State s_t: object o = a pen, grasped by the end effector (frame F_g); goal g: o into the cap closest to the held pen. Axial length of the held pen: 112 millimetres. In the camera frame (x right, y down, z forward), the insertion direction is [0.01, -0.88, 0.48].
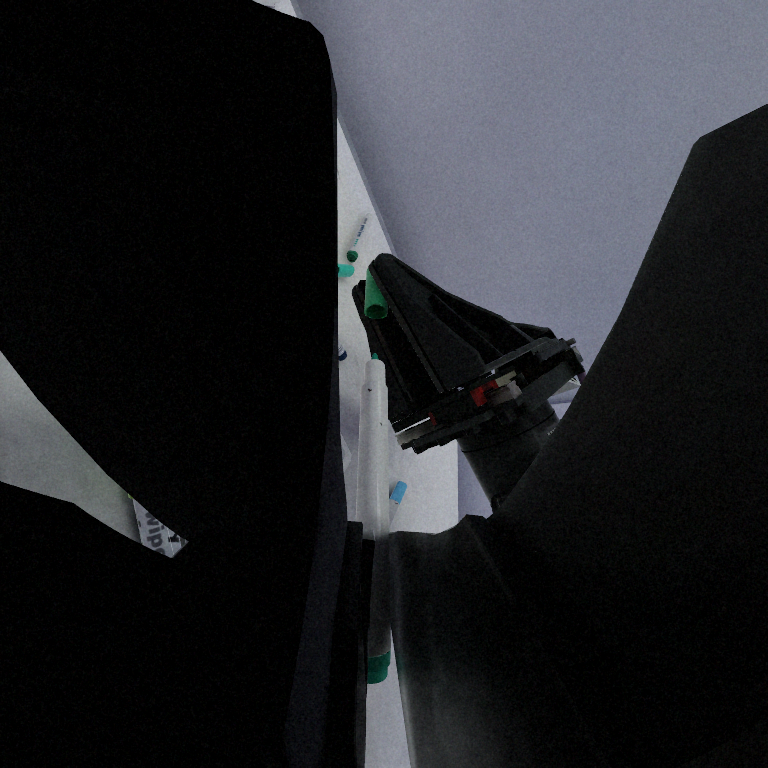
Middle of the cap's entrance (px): [376, 311]
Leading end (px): [375, 353]
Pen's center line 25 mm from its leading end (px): [374, 400]
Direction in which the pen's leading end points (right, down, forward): [0.00, -0.87, 0.49]
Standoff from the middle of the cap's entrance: 26 mm
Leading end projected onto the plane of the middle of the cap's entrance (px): [376, 312]
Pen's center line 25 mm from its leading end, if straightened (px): [373, 401]
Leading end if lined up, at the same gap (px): [375, 353]
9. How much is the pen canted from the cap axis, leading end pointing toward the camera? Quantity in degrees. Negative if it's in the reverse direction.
-1
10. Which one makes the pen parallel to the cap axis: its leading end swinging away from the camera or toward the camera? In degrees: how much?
Toward, 1°
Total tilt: 1°
